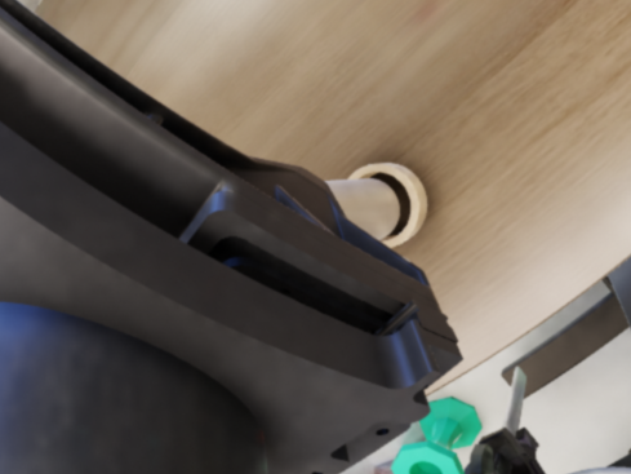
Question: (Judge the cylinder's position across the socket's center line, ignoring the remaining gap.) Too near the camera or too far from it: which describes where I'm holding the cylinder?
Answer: Too far from it.
